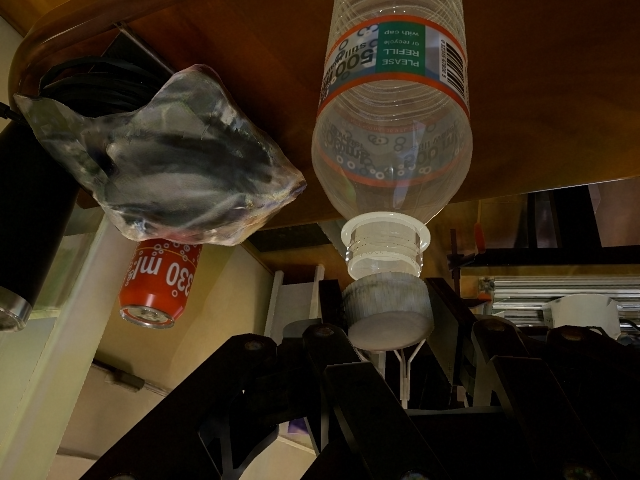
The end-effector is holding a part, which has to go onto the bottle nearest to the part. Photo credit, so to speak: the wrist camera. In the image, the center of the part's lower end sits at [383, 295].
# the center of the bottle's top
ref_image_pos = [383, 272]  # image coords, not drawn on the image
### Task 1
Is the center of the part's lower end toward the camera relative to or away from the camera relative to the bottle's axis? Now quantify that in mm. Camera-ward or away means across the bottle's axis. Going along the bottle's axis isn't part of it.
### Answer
Away, 5 mm

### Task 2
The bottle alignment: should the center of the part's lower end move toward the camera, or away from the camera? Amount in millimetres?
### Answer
Toward, 5 mm

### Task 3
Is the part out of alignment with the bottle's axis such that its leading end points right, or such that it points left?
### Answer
Left

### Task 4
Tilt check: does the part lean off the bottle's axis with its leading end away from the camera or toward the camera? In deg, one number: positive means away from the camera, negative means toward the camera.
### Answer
6.3

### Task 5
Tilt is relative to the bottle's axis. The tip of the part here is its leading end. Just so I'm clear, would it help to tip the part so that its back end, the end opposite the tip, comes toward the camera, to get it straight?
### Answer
No

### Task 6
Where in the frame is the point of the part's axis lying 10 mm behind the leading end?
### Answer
[387, 320]

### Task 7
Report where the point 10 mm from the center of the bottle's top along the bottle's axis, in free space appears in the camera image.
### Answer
[382, 299]

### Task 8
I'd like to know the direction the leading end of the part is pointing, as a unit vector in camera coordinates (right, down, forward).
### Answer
[-0.07, -0.78, 0.62]

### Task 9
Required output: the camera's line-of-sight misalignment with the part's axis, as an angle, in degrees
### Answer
59.5 degrees

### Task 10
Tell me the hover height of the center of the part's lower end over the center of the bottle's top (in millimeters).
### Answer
6 mm

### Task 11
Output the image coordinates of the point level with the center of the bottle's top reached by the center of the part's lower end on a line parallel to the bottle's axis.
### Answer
[384, 279]

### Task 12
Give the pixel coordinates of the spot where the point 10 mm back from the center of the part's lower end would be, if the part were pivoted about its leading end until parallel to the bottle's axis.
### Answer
[382, 321]

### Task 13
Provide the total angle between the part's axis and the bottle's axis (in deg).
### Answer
12.8 degrees
